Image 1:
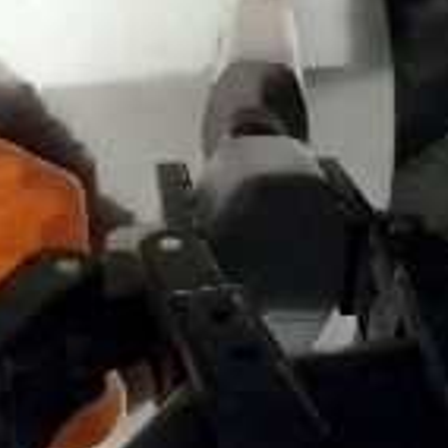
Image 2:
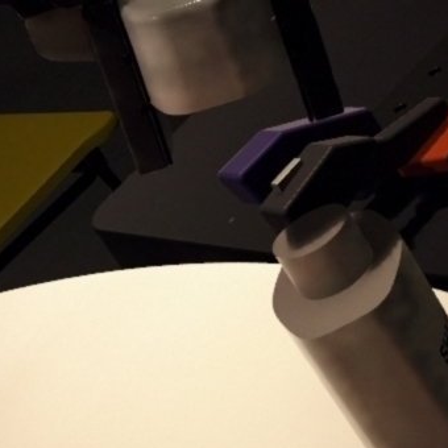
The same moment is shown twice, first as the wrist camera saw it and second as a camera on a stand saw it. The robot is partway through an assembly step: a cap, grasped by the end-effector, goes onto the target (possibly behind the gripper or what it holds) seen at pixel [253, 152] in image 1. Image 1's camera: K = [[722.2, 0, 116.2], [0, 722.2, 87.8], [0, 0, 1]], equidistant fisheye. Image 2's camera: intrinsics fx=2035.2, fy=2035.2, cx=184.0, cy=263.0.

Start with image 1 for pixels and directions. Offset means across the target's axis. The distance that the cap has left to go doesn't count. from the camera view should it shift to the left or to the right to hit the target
to the left

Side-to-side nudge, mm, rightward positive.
-2.2 mm

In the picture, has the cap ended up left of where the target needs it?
No

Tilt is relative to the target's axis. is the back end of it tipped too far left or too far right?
right

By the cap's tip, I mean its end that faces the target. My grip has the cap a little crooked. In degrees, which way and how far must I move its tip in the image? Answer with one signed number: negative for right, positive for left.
-13.1°

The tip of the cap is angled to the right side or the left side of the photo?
It is angled to the left side.

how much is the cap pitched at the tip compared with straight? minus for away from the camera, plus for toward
-3.6°
